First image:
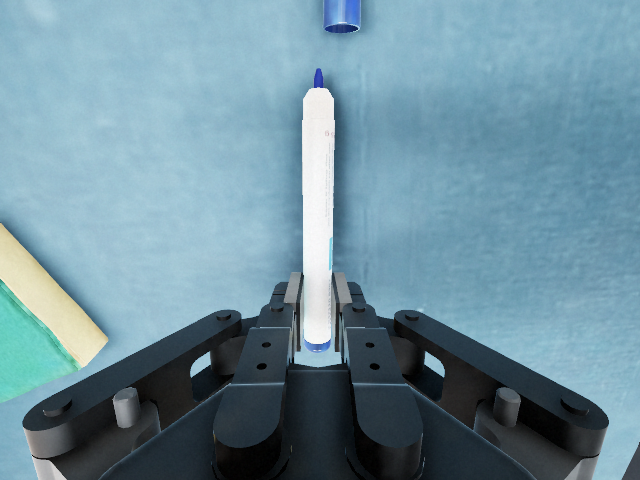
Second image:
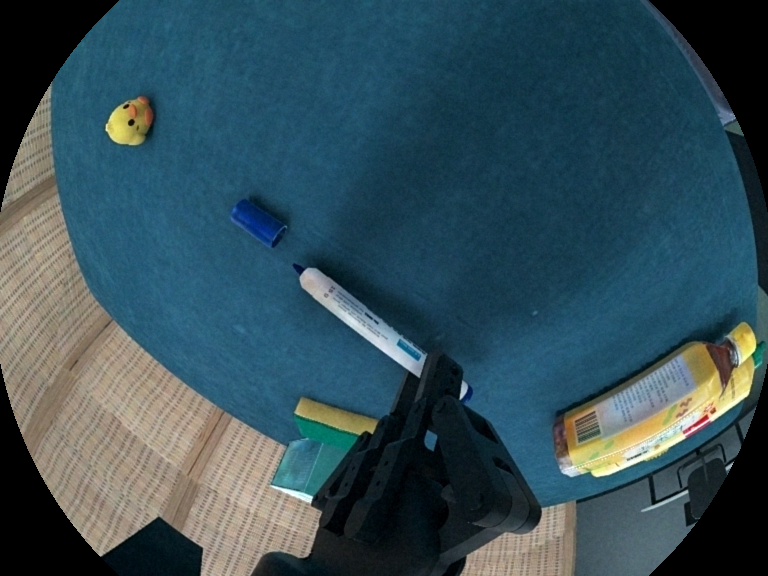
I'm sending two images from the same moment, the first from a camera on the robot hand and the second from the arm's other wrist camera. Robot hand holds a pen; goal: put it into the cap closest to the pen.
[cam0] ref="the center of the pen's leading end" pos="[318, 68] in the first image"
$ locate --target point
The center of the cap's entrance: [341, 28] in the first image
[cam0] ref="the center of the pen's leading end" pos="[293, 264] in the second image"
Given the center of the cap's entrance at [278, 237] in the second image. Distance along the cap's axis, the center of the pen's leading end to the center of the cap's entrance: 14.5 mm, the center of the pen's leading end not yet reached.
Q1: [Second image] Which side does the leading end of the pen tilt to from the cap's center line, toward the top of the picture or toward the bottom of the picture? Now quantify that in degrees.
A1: 5.2 degrees up
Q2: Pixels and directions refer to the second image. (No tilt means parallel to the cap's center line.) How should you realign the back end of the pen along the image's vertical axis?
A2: Tilt it up
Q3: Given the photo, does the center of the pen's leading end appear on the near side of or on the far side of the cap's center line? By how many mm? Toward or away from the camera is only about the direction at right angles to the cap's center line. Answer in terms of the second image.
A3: 5.0 mm to the far side
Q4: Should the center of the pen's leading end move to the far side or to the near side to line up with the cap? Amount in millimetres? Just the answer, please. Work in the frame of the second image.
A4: 5.0 mm to the near side
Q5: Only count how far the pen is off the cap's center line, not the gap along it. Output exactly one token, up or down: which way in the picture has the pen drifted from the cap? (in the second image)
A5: down
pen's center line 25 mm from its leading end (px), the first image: [318, 132]
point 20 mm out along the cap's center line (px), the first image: [340, 83]
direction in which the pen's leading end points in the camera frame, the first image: [0.01, -0.97, -0.25]
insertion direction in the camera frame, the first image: [0.00, -0.93, -0.37]
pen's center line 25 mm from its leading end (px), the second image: [327, 292]
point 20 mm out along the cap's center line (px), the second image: [308, 257]
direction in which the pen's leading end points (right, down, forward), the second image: [-0.78, -0.62, -0.08]
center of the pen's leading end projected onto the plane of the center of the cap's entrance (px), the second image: [272, 250]
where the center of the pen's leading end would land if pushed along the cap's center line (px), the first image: [318, 27]
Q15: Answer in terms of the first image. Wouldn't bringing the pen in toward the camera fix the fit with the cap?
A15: No
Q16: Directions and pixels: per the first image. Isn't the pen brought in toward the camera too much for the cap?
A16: Yes
